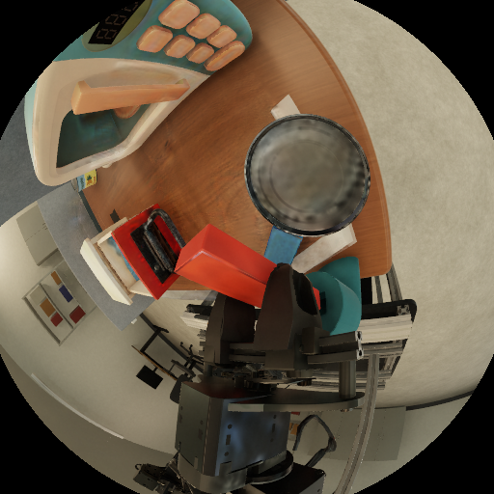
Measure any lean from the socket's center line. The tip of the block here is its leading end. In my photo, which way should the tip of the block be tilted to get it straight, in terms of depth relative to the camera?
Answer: Toward the camera
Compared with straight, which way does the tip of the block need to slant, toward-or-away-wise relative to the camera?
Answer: Toward the camera
